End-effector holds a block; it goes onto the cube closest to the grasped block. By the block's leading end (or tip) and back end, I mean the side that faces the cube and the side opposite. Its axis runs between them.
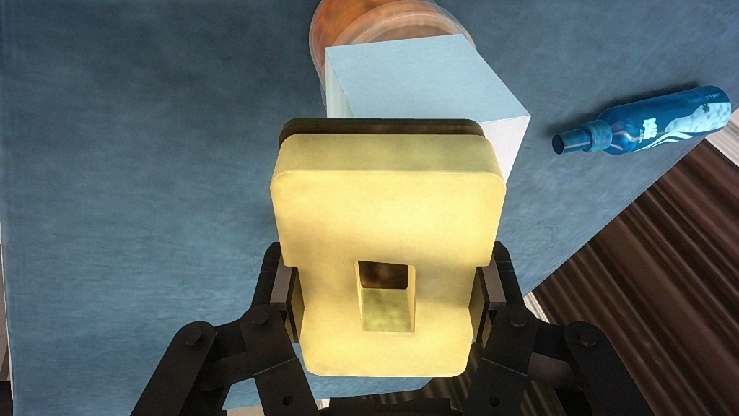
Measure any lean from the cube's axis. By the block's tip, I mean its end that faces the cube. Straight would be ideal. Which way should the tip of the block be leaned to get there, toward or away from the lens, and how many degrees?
Toward the lens, 13.7°
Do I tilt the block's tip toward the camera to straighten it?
Yes.
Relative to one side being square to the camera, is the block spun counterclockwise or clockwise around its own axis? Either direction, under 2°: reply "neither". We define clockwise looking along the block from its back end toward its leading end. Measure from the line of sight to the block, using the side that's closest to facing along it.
neither
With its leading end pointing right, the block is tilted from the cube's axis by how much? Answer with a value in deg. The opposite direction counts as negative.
+12.6
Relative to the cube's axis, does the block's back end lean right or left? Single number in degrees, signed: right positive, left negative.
-12.6
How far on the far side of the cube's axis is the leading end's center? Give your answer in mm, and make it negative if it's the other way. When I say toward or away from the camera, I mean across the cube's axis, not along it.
-10.4
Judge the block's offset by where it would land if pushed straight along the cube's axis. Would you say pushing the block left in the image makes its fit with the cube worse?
Yes
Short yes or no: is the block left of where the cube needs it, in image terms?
Yes
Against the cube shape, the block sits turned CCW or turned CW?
CCW
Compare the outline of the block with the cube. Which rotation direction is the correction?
Clockwise
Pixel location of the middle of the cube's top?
[437, 191]
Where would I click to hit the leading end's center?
[381, 236]
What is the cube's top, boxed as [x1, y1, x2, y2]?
[358, 114, 532, 254]
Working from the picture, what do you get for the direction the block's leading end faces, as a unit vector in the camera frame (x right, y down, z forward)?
[0.01, -0.64, 0.76]
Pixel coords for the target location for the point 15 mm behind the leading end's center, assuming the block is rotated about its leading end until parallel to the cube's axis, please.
[393, 266]
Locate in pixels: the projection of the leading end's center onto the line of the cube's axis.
[453, 221]
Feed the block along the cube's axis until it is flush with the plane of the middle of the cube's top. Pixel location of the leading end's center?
[369, 205]
